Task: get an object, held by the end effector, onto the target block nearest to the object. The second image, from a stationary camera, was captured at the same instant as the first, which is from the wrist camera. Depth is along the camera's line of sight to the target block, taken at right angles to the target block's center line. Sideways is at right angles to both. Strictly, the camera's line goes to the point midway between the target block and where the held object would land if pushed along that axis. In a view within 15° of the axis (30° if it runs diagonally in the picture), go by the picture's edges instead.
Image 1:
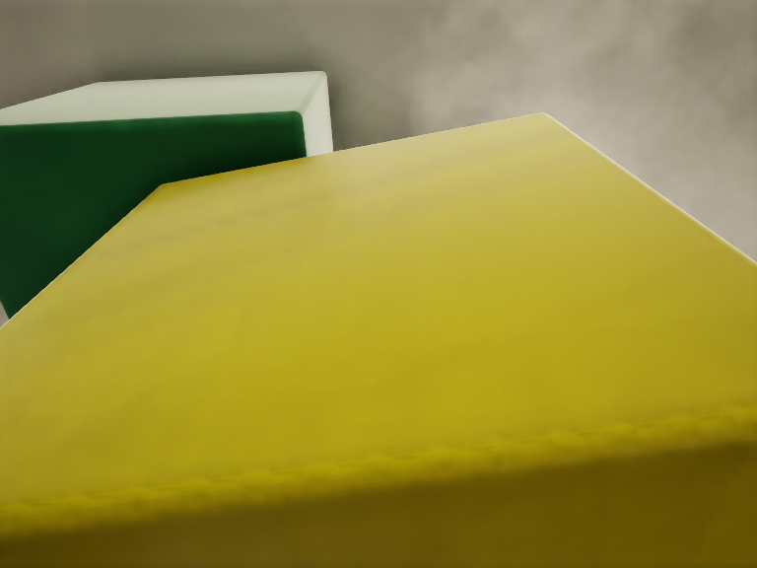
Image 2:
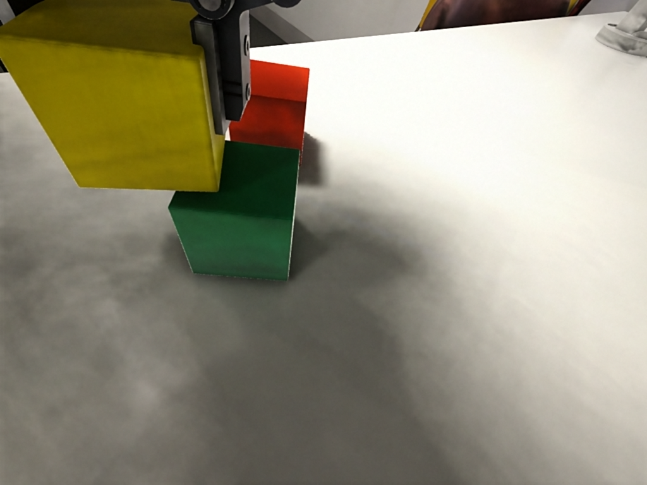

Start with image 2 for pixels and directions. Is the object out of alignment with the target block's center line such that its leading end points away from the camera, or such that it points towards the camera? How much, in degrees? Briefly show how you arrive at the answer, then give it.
Leading end at (164, 152)
30 mm back along its center line: (143, 81)
If it were straight, that would be at (140, 82)
The difference has a component of 0.5 px away from the camera
At about 1.33 px/mm, that's 0.5 / 1.33 = 0.4 mm
Its tail end leans asin(0.4 / 30) = 1° that way, so its leading end points towards the camera
=> 1° towards
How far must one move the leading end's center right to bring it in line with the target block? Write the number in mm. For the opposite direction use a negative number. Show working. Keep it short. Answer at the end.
Leading end at (164, 152), target block at (242, 174)
Gap along the axis ≈ 3.8 mm
Pushed straight on, it lands at (166, 160)
Its miss has a component of 71.5 px left
Scale that way ≈ 2.37 px/mm
Offset = 71.5 / 2.37 = 30.2 mm
=> +30.2
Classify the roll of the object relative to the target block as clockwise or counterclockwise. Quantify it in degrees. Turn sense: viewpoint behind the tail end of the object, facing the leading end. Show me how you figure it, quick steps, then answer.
Across its leading end, its midline runs from (100, 149) to (223, 156)
Matched to the target block, that would run from (103, 144) to (222, 160)
So it's rolled about 8° counterclockwise
=> 8° counterclockwise
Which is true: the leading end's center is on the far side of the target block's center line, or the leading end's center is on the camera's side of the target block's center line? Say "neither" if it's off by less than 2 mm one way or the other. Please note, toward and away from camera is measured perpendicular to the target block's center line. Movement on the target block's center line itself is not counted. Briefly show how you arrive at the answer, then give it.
Image 2: leading end at (164, 152), target block at (242, 174)
Image 1: leading end at (381, 311), target block at (157, 289)
Let g be the gap along the axis, d the offset away from image 2's camera, and s the offset to the right in image 2
s ≈ -30.1 mm
In image 2 it looks 10.1 mm out along the axis: 0.77 g + 0.63 d + 0.09 s = 10.1
In image 1 it looks 27.1 mm across the axis (right is positive): 0.9 d - 0.43 s = 27.1
Solving: g = 3.8 mm, d = 15.7 mm
=> far side
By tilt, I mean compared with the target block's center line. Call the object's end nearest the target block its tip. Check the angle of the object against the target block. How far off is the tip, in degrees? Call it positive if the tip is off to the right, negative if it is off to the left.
-2°
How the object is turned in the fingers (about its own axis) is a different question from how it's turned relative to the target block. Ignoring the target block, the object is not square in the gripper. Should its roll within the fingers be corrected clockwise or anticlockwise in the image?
Clockwise
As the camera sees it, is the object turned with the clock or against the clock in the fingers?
against
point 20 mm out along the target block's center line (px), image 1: (94, 374)
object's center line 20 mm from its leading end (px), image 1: (383, 408)
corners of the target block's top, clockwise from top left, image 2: (199, 135), (300, 148), (293, 220), (165, 207)
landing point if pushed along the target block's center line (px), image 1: (381, 298)
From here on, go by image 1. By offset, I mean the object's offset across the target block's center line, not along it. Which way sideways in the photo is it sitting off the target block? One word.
right
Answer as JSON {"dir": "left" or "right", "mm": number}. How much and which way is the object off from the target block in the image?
{"dir": "right", "mm": 32.3}
